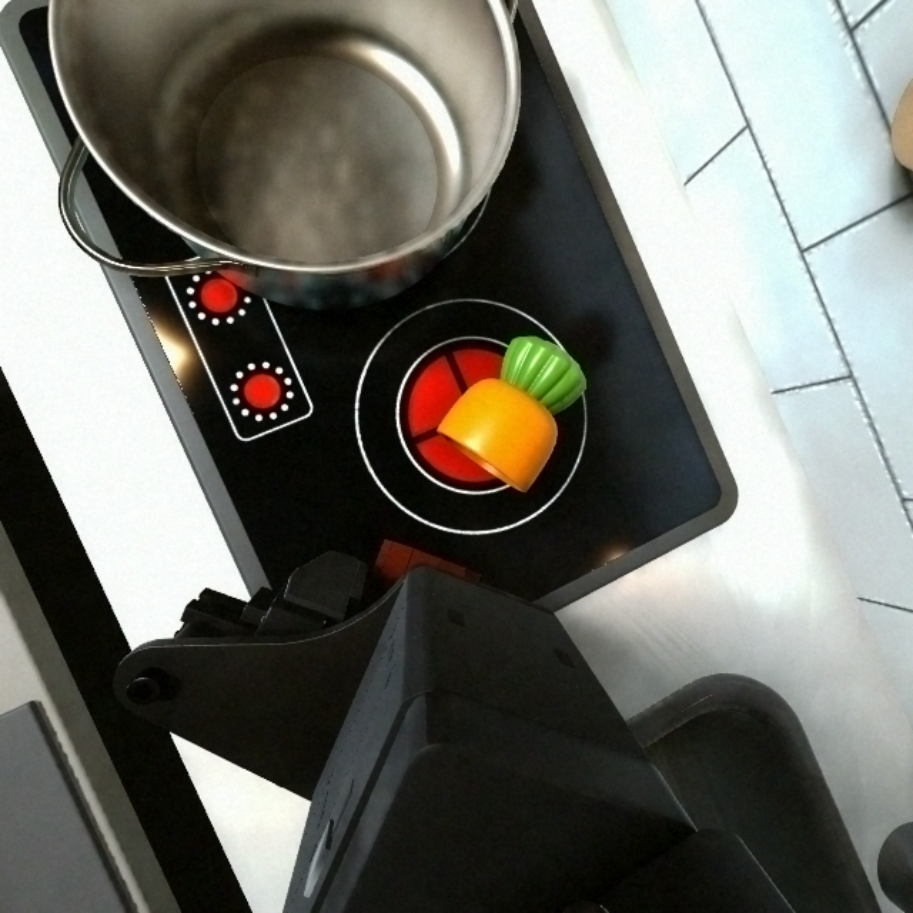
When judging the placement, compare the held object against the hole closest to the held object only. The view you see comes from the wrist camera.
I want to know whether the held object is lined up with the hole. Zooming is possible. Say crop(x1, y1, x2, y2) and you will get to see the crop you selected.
crop(390, 380, 670, 660)
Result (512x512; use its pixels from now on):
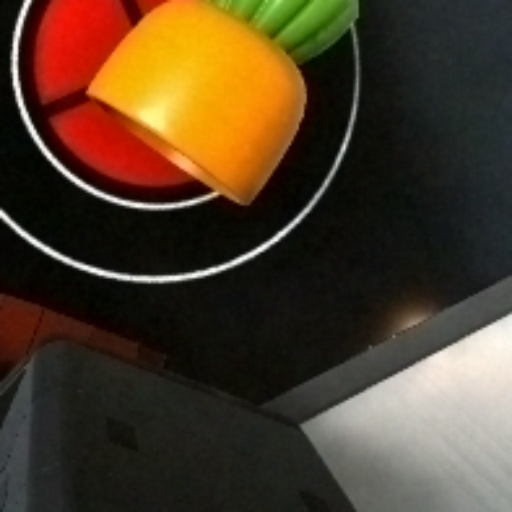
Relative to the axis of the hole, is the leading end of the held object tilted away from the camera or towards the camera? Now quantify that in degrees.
Away, 10.8 deg
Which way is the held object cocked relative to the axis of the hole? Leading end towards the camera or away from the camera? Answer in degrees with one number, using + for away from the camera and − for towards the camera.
10.8
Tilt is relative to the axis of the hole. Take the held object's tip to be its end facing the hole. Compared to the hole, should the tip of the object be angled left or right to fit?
Right.
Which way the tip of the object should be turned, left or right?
It should be turned to the right.
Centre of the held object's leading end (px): (80, 322)
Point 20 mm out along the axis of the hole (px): (104, 236)
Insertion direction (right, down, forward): [0.58, -0.81, 0.04]
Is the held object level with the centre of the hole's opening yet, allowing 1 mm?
No
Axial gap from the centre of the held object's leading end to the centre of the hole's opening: 33.4 mm
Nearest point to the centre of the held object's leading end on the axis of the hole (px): (63, 295)
